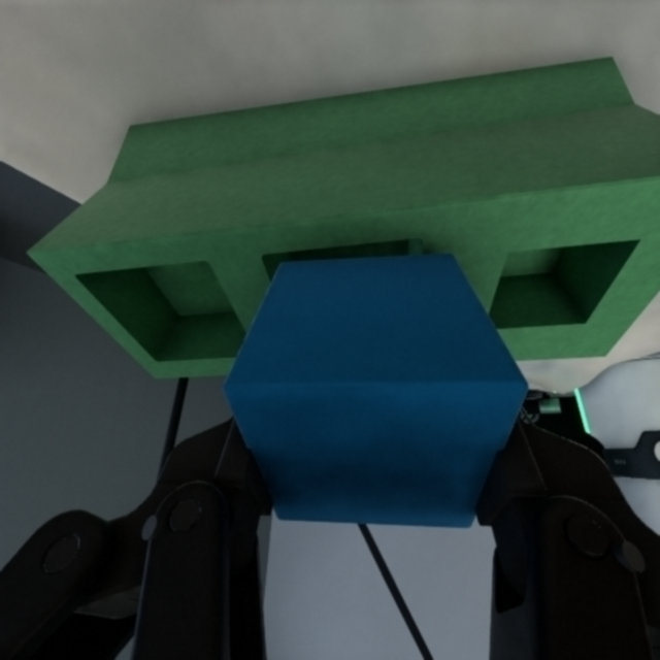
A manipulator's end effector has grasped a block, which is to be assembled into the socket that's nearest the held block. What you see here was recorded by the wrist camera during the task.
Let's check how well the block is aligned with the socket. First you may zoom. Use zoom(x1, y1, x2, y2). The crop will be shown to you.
zoom(140, 140, 550, 550)
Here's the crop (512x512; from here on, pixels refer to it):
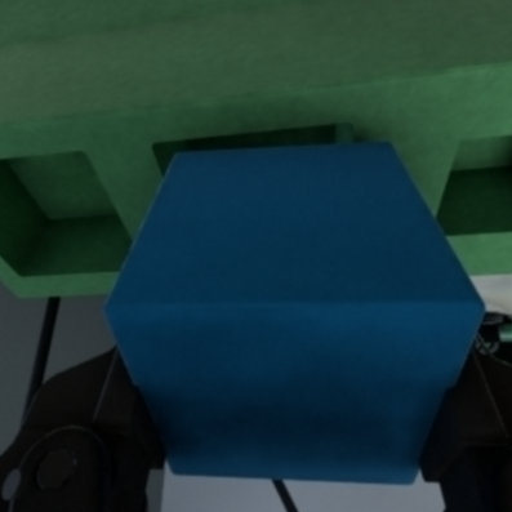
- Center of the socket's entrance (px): (259, 208)
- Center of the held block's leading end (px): (282, 234)
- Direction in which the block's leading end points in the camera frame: [0.07, -0.60, 0.80]

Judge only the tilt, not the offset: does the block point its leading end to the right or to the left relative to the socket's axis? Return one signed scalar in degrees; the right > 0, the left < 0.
1

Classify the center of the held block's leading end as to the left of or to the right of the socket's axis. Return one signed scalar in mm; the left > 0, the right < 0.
-6

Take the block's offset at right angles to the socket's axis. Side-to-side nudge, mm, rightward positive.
-6 mm

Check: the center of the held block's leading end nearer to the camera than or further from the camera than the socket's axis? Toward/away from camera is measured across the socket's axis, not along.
Nearer

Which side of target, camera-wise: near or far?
Near.

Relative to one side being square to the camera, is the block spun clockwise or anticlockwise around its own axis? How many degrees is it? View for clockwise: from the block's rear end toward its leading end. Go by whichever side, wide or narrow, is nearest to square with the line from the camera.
0 degrees

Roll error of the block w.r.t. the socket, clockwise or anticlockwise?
Clockwise

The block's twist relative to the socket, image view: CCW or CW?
CW

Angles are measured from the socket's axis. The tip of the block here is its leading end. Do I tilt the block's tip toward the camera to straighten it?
Yes.

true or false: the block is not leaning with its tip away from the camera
false
